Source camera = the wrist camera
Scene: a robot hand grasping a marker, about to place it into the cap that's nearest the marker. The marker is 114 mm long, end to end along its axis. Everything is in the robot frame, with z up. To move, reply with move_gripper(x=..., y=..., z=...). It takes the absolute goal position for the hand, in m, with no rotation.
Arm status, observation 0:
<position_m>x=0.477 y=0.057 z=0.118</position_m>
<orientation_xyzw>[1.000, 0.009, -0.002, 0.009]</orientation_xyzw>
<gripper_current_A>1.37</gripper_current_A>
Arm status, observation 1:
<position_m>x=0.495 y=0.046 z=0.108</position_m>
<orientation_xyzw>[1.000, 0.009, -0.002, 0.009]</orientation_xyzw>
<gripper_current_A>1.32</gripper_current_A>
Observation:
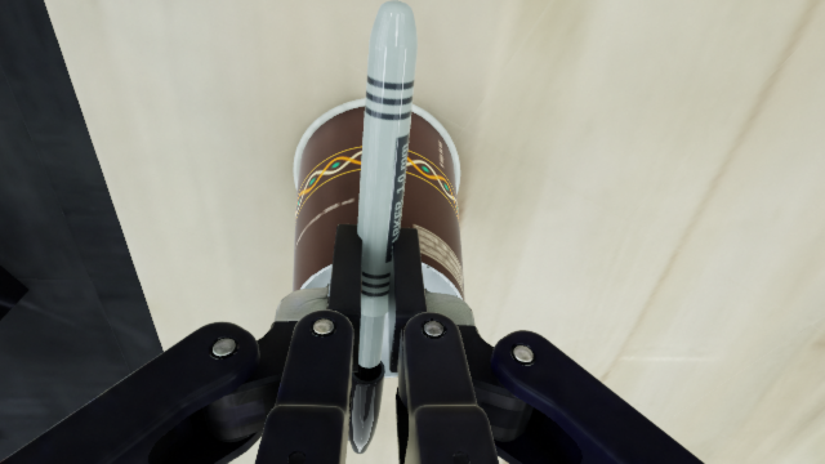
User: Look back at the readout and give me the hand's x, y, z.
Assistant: x=0.495 y=0.046 z=0.108
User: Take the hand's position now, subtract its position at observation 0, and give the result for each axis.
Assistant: x=0.018 y=-0.011 z=-0.010
